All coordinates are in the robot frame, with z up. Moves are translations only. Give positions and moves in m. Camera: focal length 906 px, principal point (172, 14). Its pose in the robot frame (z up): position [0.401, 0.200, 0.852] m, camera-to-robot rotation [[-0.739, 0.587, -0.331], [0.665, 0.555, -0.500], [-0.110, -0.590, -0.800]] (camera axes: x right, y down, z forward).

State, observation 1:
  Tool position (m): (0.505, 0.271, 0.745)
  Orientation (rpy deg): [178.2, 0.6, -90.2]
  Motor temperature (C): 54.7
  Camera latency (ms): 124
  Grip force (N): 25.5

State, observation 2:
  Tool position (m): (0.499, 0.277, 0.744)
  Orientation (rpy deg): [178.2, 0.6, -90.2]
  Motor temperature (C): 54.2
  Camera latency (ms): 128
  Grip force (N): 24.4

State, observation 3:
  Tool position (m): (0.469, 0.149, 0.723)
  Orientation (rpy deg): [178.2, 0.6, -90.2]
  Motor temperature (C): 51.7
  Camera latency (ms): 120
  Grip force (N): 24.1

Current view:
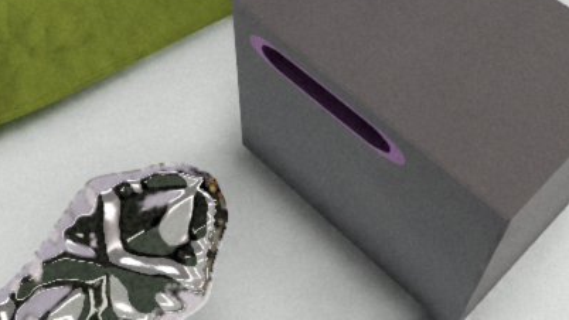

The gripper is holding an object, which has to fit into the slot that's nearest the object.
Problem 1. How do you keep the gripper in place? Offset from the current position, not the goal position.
(0.000, 0.000, 0.000)
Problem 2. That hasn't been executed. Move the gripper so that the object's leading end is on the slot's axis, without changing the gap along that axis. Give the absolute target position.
(0.469, 0.151, 0.723)
